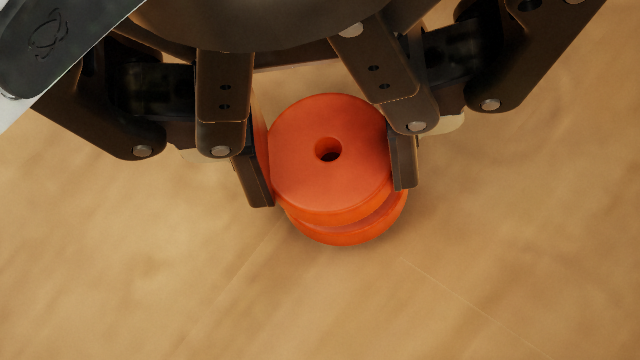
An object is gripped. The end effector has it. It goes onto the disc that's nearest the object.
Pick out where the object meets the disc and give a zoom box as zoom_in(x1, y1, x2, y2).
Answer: zoom_in(210, 30, 460, 280)
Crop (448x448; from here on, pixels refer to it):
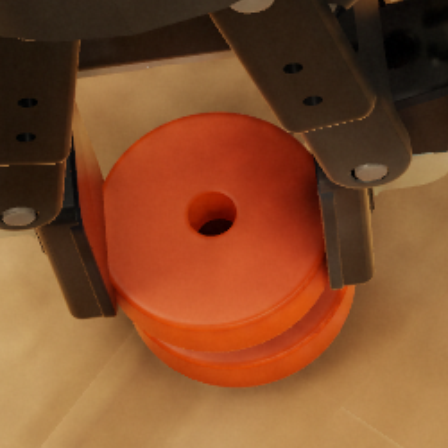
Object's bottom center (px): [219, 245]
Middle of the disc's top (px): [234, 257]
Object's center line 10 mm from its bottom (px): [212, 217]
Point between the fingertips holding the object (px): [218, 242]
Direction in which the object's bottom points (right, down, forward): [0.11, 0.40, 0.91]
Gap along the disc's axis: 2.5 mm
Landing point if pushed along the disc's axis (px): [221, 251]
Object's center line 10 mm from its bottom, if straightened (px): [212, 219]
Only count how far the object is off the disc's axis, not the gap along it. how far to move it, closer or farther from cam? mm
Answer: closer, 1.6 mm
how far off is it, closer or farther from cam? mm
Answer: farther, 1.6 mm
